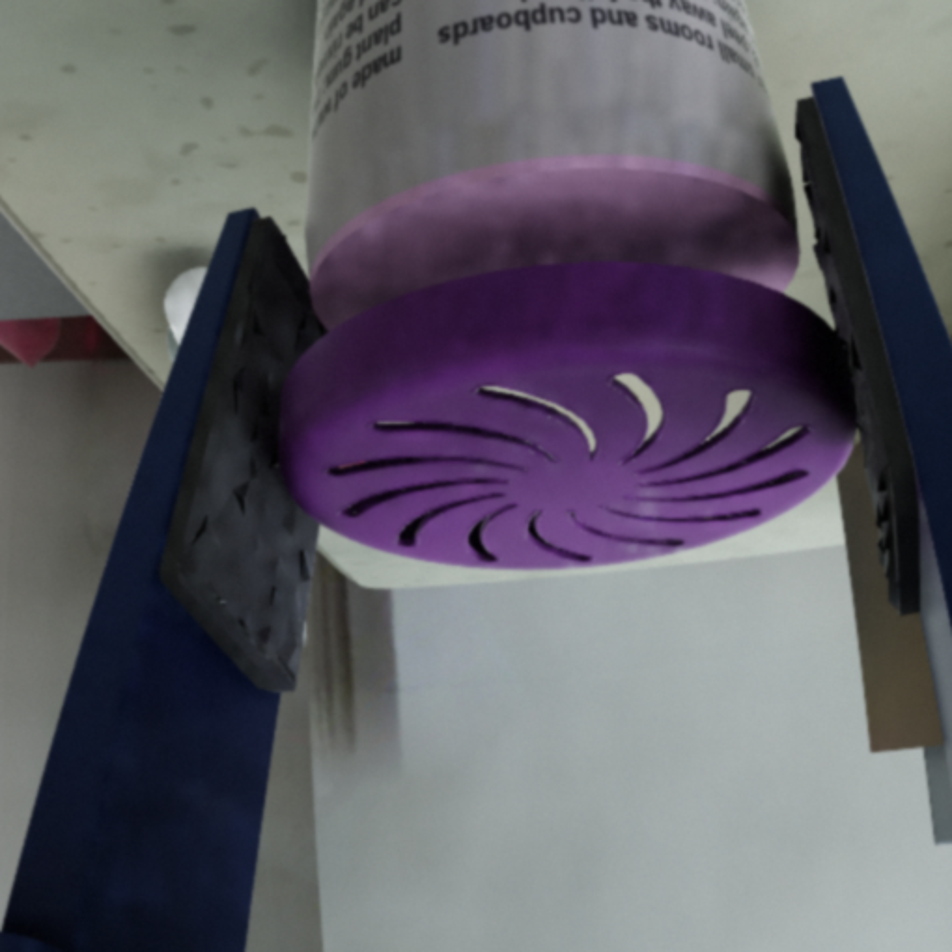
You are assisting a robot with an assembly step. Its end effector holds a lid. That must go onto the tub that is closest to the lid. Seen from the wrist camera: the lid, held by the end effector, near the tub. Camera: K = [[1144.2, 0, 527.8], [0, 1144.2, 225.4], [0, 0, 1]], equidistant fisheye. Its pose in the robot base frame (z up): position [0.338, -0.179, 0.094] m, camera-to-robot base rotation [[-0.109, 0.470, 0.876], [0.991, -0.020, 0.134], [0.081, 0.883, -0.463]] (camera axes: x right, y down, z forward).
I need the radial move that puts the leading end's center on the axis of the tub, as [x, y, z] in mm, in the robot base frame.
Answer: [0.5, 0.4, 0.0]

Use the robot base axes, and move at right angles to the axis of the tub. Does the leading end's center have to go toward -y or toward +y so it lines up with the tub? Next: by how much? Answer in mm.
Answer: 0.4 mm +y

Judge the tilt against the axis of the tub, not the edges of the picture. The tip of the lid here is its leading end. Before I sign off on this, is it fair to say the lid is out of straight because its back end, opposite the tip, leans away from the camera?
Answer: No

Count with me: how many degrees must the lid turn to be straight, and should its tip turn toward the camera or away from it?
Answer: 7 degrees, toward the camera.

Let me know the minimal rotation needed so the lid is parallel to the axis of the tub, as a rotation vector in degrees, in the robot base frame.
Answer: [-2, 7, 0]

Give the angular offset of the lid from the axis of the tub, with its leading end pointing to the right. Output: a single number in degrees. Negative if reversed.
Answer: 1

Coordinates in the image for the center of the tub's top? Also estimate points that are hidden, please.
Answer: (557, 293)

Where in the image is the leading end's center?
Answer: (566, 417)

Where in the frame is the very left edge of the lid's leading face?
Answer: (289, 436)

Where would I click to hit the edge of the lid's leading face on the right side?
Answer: (844, 390)

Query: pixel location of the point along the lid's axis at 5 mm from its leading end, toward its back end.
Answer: (569, 458)

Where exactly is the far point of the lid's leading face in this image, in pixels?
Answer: (575, 514)

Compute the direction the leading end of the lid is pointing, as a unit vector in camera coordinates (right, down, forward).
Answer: [-0.05, -0.82, 0.57]

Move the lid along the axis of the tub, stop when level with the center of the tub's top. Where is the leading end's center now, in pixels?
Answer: (554, 292)

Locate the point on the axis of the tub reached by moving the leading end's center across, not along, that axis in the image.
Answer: (569, 418)
